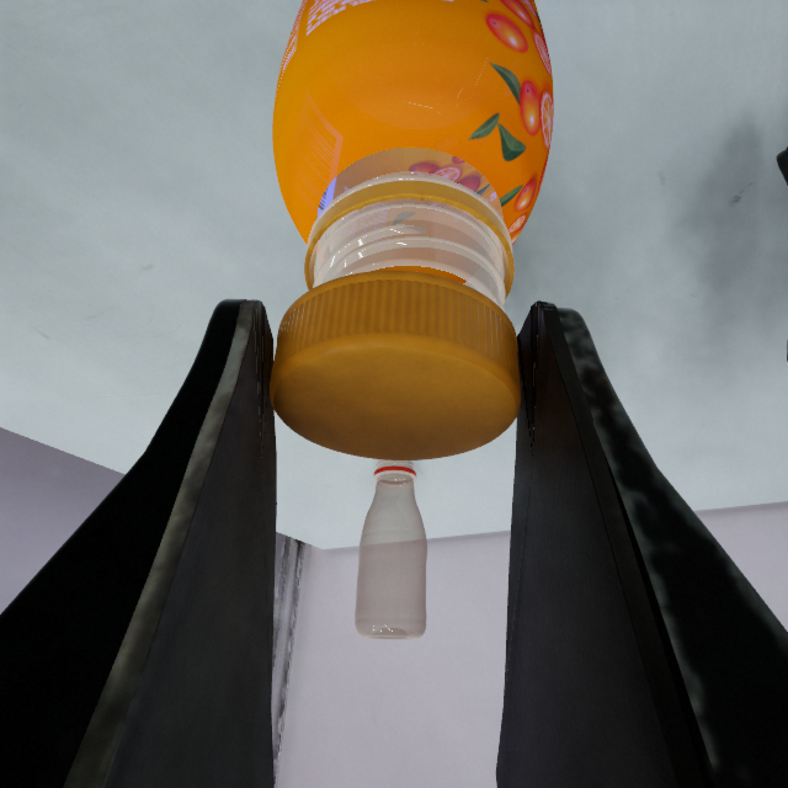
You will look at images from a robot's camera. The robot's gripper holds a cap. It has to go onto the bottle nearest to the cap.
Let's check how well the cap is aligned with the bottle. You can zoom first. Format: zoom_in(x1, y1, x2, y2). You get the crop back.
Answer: zoom_in(150, 90, 560, 500)
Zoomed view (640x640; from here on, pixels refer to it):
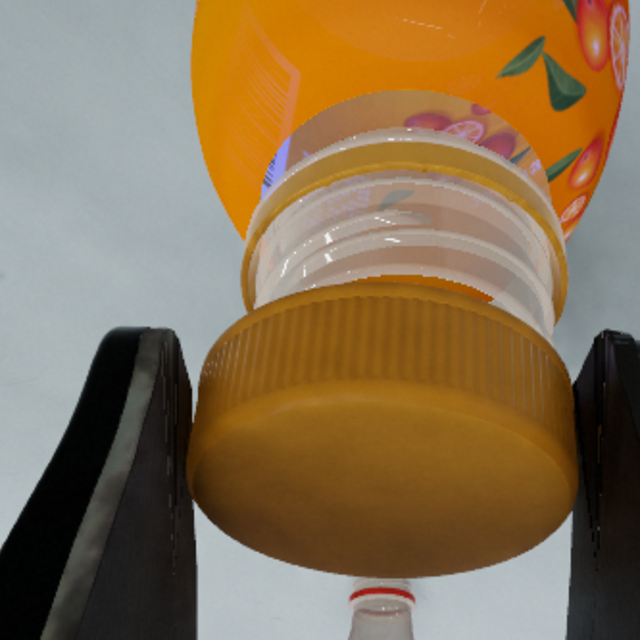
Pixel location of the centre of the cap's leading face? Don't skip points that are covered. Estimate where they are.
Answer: (385, 412)
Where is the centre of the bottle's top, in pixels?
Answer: (402, 373)
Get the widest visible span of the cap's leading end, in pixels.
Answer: 372 px
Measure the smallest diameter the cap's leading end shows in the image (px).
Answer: 216 px
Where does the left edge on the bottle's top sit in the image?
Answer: (257, 371)
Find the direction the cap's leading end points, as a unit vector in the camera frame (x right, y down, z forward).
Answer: [0.04, -0.87, 0.50]
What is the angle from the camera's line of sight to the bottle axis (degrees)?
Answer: 52°
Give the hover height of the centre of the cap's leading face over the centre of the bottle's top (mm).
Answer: 7.1 mm
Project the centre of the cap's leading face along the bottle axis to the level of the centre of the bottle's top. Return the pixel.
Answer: (386, 361)
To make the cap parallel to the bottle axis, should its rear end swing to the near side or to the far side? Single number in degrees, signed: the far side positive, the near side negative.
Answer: -1
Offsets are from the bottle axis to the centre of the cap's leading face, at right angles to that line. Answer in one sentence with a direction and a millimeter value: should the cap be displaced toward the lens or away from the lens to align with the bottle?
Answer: It should be displaced 2.2 mm away from the lens.
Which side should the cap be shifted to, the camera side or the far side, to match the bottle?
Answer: The far side, 2.2 mm.
